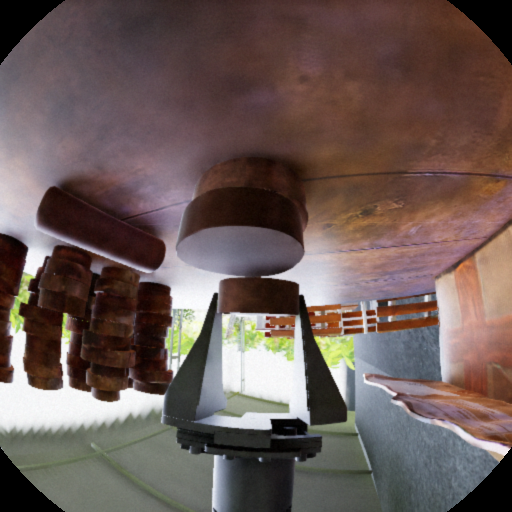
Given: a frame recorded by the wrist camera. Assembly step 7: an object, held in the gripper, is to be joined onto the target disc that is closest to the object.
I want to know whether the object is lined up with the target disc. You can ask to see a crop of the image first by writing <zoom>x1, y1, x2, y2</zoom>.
<zoom>170, 150, 380, 360</zoom>
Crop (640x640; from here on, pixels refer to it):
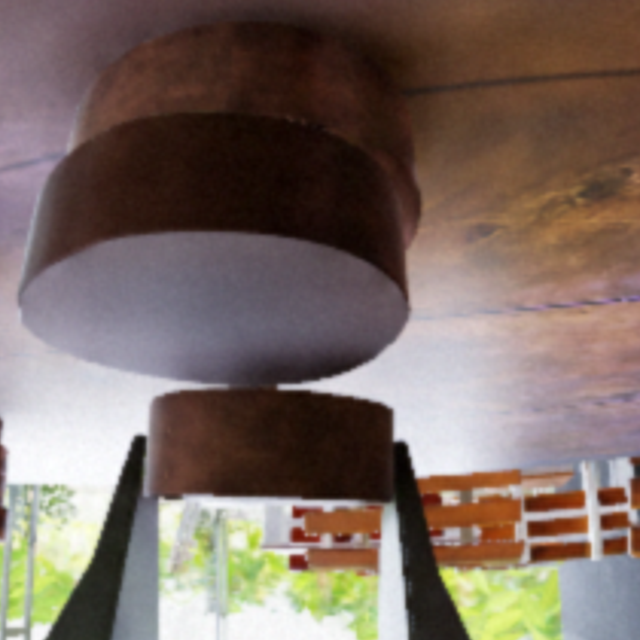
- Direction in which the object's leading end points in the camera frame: [0.03, -0.96, 0.29]
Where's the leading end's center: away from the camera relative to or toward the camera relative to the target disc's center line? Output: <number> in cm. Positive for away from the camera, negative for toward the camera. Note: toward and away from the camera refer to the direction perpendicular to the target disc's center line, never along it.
3.42
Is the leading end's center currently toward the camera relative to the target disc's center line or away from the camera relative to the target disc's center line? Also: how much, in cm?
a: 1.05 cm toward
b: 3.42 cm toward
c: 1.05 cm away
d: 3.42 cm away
d
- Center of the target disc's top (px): [220, 331]
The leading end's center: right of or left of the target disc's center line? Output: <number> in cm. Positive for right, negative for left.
0.93
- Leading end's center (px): [269, 413]
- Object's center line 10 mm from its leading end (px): [268, 461]
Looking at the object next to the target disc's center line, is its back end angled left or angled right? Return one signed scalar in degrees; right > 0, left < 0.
-1.2
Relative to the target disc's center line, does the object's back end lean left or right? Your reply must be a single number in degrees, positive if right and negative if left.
-1.2
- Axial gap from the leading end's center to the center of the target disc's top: 0.53 cm
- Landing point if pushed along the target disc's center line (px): [269, 389]
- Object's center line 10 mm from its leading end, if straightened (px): [269, 460]
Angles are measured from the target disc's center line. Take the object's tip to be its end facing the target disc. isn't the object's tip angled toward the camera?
yes
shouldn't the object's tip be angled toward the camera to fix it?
no
